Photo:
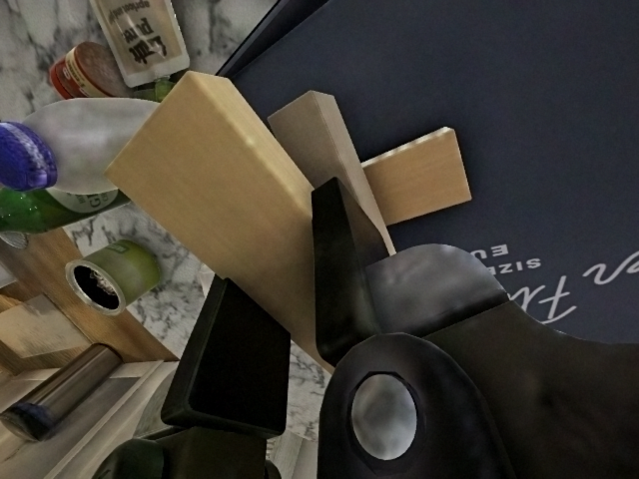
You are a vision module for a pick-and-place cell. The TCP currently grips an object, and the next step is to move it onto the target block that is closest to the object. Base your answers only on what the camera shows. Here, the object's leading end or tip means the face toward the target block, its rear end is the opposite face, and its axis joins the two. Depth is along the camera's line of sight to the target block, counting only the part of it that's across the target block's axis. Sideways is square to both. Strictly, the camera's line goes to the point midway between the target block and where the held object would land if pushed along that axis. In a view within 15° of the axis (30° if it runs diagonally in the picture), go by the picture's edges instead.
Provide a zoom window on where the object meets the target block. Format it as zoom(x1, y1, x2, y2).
zoom(130, 10, 520, 400)
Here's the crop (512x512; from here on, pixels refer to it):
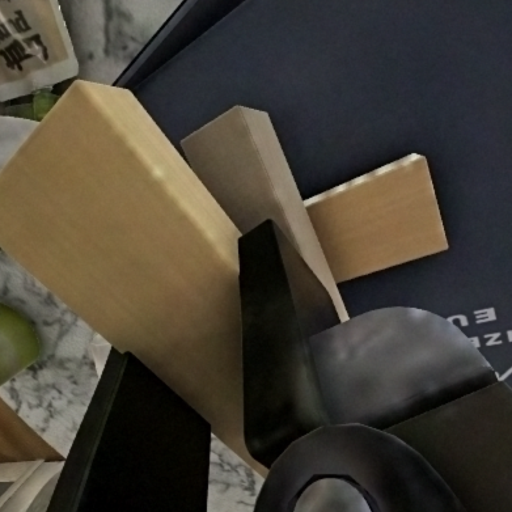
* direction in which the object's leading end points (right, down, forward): [0.07, -0.49, 0.87]

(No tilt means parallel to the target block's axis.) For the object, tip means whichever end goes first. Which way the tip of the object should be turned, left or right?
It should be turned to the right.

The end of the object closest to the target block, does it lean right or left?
It leans left.
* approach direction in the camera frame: [0.27, -0.44, 0.86]
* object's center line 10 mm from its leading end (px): (217, 339)
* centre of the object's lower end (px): (224, 310)
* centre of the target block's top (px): (282, 288)
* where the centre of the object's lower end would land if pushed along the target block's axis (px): (244, 282)

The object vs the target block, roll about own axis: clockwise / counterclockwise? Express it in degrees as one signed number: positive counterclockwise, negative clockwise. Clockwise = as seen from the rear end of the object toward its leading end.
+10

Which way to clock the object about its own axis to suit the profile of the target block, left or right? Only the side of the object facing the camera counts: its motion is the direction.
right
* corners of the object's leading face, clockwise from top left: (128, 87), (370, 398), (279, 437), (31, 193)
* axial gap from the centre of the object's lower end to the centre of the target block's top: 14.4 mm
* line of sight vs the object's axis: 32 degrees
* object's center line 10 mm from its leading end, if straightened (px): (206, 337)
